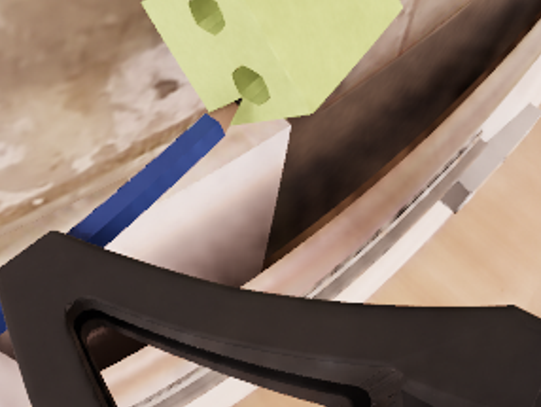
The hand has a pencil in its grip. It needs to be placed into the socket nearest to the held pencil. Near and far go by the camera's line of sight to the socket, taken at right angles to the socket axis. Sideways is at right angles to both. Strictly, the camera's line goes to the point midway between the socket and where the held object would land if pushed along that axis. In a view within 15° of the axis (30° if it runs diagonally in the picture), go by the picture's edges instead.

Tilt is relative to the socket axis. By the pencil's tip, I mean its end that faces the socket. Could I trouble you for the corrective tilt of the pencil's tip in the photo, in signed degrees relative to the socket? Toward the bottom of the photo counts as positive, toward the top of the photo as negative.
+1.5°
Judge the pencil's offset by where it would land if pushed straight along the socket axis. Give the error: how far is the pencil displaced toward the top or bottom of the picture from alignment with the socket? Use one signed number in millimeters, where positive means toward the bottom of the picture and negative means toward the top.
+1 mm
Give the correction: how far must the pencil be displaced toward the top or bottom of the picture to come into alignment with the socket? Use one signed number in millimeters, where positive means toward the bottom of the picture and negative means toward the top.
-1 mm
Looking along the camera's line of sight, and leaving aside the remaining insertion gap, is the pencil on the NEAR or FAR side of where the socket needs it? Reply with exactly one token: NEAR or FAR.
FAR
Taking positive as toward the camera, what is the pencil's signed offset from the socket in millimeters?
-3 mm
